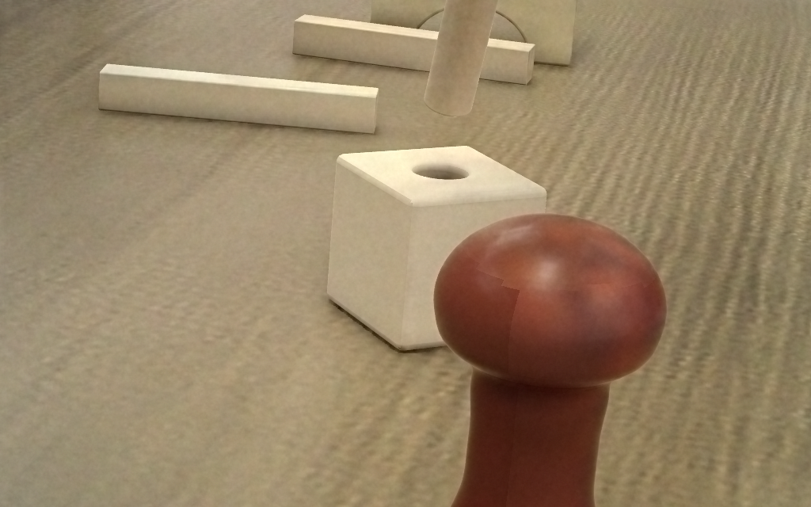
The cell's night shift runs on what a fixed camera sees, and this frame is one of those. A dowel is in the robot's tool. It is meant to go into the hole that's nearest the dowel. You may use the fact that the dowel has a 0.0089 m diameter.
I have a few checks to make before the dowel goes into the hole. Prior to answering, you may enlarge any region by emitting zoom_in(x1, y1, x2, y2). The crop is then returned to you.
zoom_in(320, 0, 610, 290)
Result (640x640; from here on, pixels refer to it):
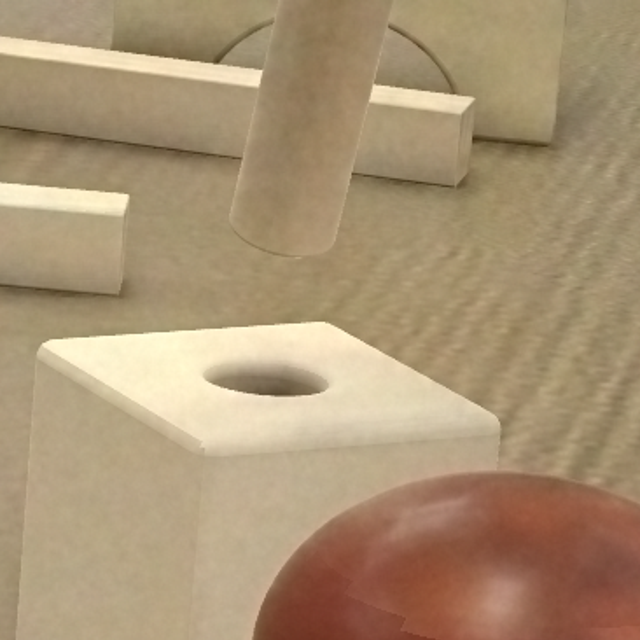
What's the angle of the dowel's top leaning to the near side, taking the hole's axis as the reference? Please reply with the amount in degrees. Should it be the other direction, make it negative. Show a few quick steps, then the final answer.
If it were straight, the dowel would be seen about 76° from end-on
It's seen about 61° from end-on
Its top leans 76 - 61 = 15° to the near side, so its lower end points to the far side
So: 15
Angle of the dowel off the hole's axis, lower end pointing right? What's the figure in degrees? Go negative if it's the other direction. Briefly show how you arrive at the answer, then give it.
Lower end at [281, 231]
10 mm back along its center line: [306, 125]
If it were straight, that would be at [292, 111]
The difference has a component of 15.5 px right
At about 12.38 px/mm, that's 15.5 / 12.38 = 1.3 mm
Its top leans asin(1.3 / 10) = 7° that way, so its lower end points left
So: -7
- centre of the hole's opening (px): [266, 375]
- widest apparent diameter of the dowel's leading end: 108 px
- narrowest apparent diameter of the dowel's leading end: 52 px
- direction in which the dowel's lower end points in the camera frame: [-0.19, 0.81, 0.55]
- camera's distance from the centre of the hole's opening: 36.1 cm
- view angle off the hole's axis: 74 degrees
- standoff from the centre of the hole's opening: 12.3 mm
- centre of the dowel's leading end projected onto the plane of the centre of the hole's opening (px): [268, 376]
